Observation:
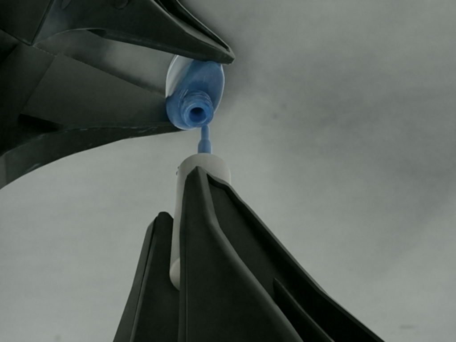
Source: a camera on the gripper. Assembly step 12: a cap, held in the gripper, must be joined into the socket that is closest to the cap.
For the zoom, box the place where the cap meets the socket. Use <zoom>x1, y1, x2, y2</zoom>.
<zoom>150, 80, 250, 180</zoom>
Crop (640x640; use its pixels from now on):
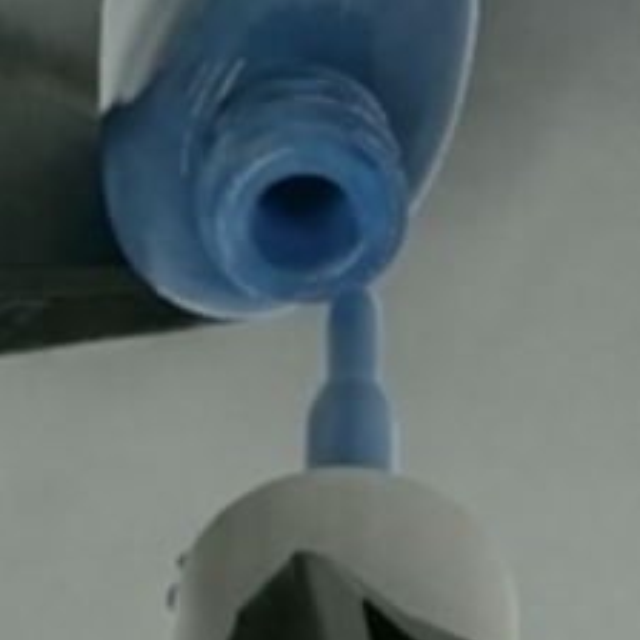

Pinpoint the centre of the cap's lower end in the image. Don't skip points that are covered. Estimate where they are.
(354, 293)

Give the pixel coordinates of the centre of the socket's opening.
(304, 224)

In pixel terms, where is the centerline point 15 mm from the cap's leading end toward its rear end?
(351, 419)

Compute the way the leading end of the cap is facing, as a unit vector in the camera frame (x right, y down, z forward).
[-0.03, -0.53, 0.85]

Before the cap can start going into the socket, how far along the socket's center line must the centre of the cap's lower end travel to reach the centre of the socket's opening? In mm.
6 mm

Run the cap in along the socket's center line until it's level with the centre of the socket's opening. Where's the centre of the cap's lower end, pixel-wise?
(349, 250)

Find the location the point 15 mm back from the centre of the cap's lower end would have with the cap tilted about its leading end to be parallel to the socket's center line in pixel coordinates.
(369, 416)

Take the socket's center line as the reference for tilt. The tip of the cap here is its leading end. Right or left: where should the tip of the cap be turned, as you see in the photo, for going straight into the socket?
left

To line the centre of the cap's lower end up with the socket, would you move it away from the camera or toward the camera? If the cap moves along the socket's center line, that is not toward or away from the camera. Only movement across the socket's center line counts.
Toward

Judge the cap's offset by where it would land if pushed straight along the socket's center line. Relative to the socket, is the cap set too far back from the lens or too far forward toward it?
Too far back from the lens, 2 mm.

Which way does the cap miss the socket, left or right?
right

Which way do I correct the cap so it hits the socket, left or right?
left

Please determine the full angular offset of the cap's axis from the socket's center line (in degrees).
3.8 degrees
